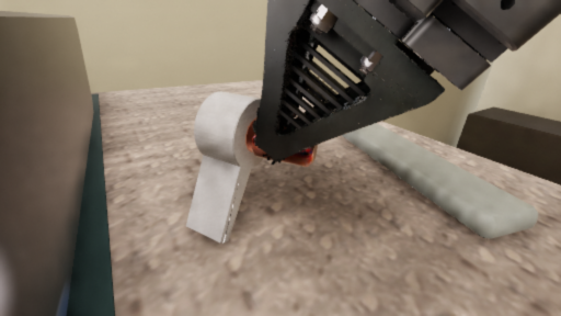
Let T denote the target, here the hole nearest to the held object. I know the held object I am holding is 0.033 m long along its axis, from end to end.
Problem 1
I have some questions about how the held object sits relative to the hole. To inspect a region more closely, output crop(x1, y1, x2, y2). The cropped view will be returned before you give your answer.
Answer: crop(220, 80, 340, 200)
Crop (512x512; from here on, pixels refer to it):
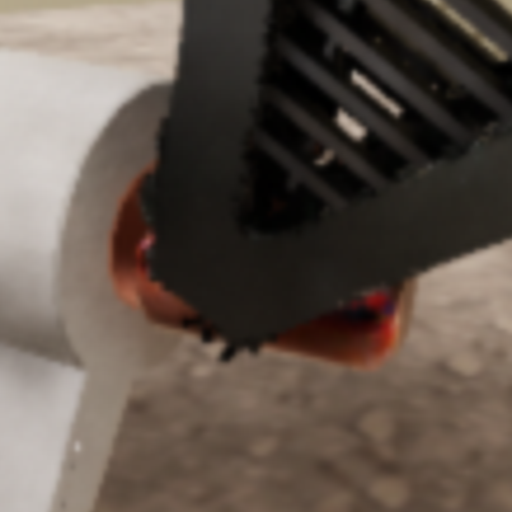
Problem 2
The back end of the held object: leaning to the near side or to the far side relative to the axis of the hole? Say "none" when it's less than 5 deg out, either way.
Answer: Far side
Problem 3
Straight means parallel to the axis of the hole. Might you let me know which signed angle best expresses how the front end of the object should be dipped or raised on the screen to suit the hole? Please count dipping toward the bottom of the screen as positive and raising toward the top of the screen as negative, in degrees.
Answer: -3°
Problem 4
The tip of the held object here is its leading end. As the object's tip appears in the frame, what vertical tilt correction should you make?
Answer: Tip tilted up
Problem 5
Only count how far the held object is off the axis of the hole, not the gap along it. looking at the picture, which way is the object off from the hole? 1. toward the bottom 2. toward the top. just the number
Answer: 1
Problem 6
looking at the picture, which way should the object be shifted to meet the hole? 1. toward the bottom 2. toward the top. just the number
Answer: 2
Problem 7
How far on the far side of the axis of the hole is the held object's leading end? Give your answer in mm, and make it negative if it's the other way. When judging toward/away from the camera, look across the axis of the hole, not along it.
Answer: 0
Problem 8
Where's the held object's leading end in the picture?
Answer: [153, 265]
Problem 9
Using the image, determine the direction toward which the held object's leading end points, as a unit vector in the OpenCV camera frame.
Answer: [-0.93, -0.20, 0.29]
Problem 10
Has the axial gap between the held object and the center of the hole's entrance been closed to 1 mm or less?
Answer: Yes
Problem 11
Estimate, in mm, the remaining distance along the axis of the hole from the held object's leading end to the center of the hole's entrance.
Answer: 1 mm
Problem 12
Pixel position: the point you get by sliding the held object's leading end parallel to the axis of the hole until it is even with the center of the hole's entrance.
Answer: [147, 263]
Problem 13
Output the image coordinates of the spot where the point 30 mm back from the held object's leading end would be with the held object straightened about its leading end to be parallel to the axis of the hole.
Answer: [368, 321]
